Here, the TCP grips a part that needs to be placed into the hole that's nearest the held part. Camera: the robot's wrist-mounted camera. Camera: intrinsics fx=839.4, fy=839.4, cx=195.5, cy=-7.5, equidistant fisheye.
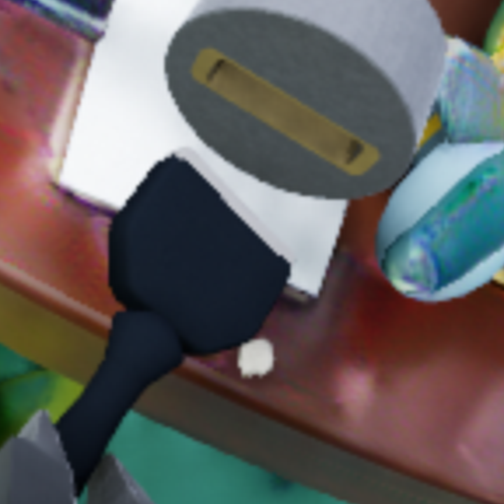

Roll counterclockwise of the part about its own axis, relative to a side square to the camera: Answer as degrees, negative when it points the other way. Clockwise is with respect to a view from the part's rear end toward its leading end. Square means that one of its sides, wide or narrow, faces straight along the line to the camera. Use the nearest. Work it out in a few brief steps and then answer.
Across its leading end, its midline runs from [177, 146] to [288, 259]
Square to the camera, that would run from [163, 159] to [306, 250]
So it's rolled about 25° clockwise
=> -25

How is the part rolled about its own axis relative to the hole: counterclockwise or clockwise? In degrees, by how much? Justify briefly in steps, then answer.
Across its leading end, its midline runs from [177, 146] to [288, 259]
Matched to the hole, that would run from [165, 156] to [304, 252]
So it's rolled about 21° clockwise
=> 21° clockwise

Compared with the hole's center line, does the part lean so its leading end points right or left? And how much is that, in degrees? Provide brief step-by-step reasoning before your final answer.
Leading end at [234, 205]
50 mm back along its center line: [124, 368]
If it were straight, that would be at [139, 376]
The difference has a component of 16.1 px left
At about 4.61 px/mm, that's 16.1 / 4.61 = 3.5 mm
Its rear end leans asin(3.5 / 50) = 4° that way, so its leading end points right
=> 4° right

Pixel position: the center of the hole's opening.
[284, 113]

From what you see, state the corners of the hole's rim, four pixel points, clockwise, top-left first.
[219, 55], [367, 146], [345, 168], [203, 81]

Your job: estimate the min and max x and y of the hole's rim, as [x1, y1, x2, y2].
[203, 55, 367, 168]

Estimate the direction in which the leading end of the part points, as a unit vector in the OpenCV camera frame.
[0.50, -0.59, 0.64]

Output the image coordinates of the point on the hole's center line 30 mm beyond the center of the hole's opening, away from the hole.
[238, 199]

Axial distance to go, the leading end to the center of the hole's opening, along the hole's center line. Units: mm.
32.1 mm

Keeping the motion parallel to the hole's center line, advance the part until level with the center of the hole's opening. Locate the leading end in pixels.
[284, 113]
